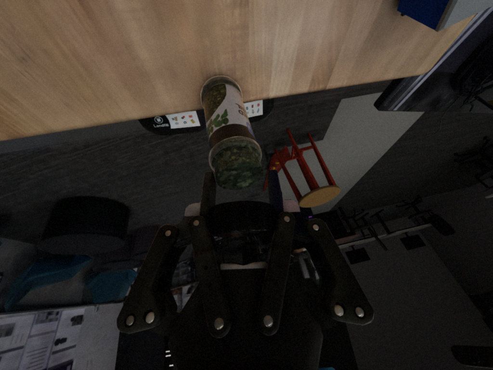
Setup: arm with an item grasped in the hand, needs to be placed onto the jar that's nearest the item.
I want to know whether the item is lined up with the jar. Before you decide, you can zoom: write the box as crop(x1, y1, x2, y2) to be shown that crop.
crop(160, 140, 290, 270)
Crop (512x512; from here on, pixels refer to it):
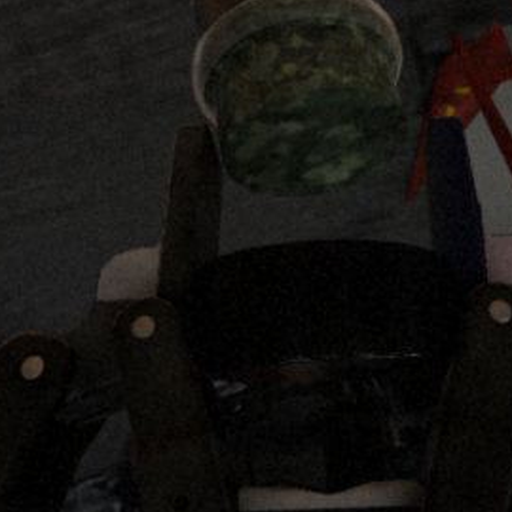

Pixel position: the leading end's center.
[323, 271]

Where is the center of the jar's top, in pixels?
[316, 147]

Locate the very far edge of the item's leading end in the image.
[332, 293]

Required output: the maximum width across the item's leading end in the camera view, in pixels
250

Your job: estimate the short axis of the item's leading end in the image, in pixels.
55

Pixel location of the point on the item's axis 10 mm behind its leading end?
[324, 321]

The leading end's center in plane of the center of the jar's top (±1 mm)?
no

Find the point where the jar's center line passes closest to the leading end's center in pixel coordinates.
[343, 263]

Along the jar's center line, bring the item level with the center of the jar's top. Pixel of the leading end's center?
[298, 155]

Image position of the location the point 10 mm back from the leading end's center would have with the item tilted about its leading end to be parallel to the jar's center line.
[333, 318]

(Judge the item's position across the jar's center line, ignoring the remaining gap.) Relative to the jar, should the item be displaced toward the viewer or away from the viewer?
Toward the viewer

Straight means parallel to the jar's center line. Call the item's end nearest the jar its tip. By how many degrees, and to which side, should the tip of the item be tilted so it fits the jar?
10° to the left

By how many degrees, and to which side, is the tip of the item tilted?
10° to the right

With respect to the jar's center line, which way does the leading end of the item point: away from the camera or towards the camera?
towards

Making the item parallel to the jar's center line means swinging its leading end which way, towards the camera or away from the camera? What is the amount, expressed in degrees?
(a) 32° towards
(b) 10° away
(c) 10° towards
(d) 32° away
b

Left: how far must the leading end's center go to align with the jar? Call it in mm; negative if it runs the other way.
-4.3

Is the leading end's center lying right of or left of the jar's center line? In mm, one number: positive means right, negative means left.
-4.3
